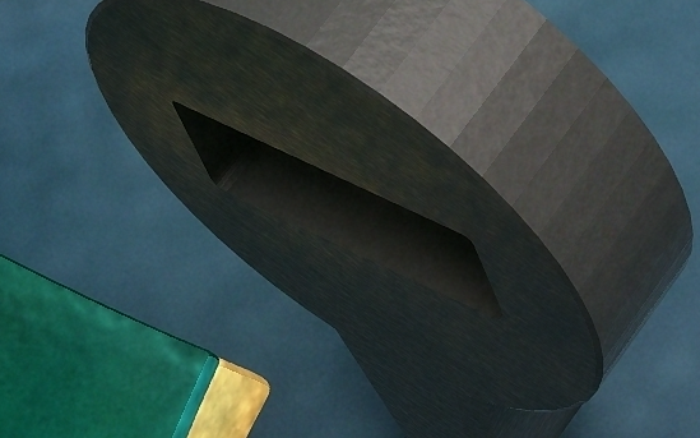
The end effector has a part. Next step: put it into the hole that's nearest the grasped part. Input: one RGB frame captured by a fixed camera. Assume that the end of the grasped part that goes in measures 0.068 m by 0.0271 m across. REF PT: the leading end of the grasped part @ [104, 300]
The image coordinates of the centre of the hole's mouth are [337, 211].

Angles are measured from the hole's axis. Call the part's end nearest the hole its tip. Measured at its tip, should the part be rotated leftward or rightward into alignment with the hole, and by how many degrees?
Rightward, 11.4°
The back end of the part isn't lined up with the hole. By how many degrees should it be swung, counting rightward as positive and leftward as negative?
-11.4°
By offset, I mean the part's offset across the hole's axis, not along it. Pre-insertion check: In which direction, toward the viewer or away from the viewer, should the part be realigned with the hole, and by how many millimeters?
Toward the viewer, 26 mm
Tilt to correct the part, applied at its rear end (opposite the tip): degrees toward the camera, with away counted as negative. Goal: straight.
15.1°
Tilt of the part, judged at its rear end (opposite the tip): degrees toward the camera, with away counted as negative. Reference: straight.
-15.1°
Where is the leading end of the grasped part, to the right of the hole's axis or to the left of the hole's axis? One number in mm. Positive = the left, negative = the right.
24
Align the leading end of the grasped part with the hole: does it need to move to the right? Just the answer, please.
Yes
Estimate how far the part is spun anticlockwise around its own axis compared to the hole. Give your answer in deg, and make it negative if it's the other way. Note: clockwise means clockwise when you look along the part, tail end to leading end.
-0.9
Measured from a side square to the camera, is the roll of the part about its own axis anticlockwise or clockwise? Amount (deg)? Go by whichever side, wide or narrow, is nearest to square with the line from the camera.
Anticlockwise, 32.3 degrees
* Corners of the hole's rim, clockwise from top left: [170, 99], [471, 238], [507, 325], [214, 186]
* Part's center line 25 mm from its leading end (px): [43, 422]
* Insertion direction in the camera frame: [0.56, -0.74, 0.38]
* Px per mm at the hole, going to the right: 5.5
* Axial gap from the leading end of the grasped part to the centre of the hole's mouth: 32 mm
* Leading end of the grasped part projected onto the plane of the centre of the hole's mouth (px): [207, 170]
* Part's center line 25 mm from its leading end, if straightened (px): [22, 404]
